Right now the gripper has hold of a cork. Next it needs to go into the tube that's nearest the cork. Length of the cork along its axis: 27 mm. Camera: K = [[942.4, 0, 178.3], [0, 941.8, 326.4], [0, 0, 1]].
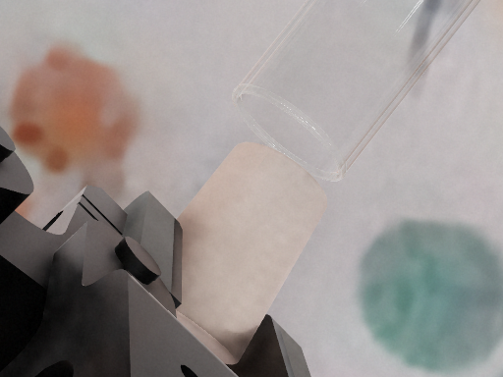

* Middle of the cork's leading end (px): (282, 175)
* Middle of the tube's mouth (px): (286, 137)
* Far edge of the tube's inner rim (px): (276, 150)
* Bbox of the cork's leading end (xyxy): [235, 139, 330, 210]
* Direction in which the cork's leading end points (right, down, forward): [0.56, -0.81, 0.16]
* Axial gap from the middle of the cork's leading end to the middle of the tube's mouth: 3.6 mm
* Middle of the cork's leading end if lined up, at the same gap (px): (270, 156)
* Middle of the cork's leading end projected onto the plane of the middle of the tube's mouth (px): (297, 156)
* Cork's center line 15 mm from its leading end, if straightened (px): (218, 256)
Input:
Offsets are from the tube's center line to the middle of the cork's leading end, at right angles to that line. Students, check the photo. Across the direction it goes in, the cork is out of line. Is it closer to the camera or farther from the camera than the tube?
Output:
Farther
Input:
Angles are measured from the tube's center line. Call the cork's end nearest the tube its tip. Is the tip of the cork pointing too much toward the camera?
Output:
No
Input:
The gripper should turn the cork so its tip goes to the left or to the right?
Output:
So the tip goes to the right.
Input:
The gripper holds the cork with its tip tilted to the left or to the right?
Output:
The tip is tilted to the left.
